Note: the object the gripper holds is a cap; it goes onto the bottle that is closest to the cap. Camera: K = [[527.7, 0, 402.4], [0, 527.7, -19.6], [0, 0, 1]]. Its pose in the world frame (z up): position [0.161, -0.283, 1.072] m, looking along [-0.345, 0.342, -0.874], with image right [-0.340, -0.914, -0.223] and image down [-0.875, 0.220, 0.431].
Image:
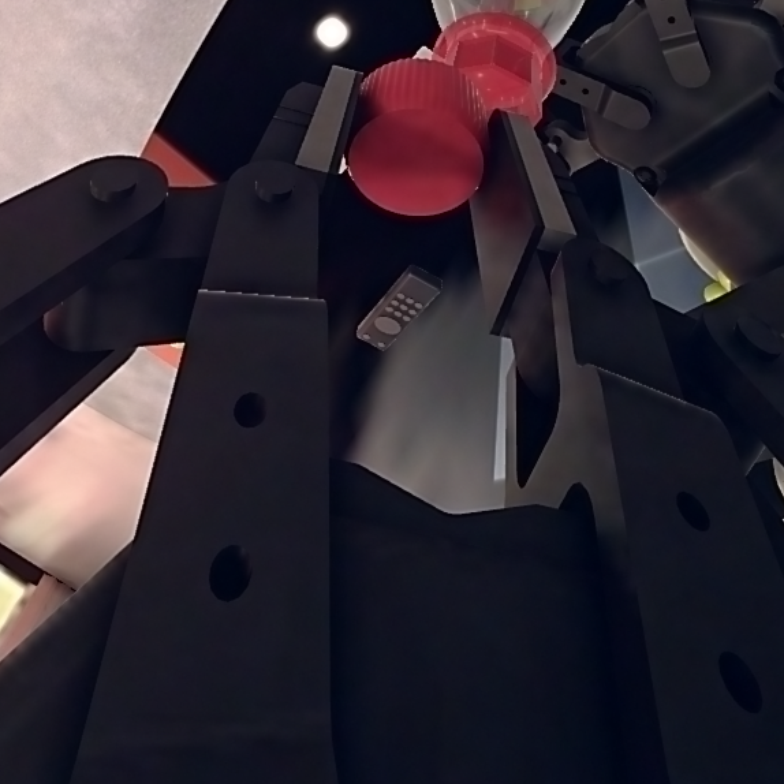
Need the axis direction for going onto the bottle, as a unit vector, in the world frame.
[0.00, 0.00, -1.00]
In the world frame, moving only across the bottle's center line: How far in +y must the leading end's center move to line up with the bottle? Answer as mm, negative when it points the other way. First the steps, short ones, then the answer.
Move right ≈ 14.9 mm, along [-0.46, -0.89, 0.00]
Move away from the camera ≈ -1.6 mm, along [-0.89, 0.46, 0.00]
y: 14.9 × -0.89 + -1.6 × 0.46 = -14.0 mm
Answer: -14.0
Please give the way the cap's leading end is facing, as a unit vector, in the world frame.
[0.00, 0.17, -0.98]
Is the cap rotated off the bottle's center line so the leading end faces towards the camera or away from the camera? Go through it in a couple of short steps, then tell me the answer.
Leading end at [418, 115]
10 mm back along its center line: [416, 144]
If it were straight, that would be at [409, 146]
The difference has a component of 3.0 px towards the camera
At about 3.53 px/mm, that's 3.0 / 3.53 = 0.8 mm
Its rear end leans asin(0.8 / 10) = 5° that way, so its leading end points away from the camera
Answer: Away
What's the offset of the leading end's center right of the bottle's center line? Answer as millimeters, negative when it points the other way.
-14.9
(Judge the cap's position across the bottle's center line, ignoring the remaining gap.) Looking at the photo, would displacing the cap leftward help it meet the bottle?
No
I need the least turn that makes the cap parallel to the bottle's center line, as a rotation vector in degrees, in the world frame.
[-10, 0, 0]
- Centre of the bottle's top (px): [487, 107]
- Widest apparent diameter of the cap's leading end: 133 px
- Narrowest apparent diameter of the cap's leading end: 110 px
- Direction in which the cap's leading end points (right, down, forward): [0.06, -0.38, 0.92]
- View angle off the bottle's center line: 39°
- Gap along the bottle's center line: 6.6 mm
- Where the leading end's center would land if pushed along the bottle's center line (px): [423, 97]
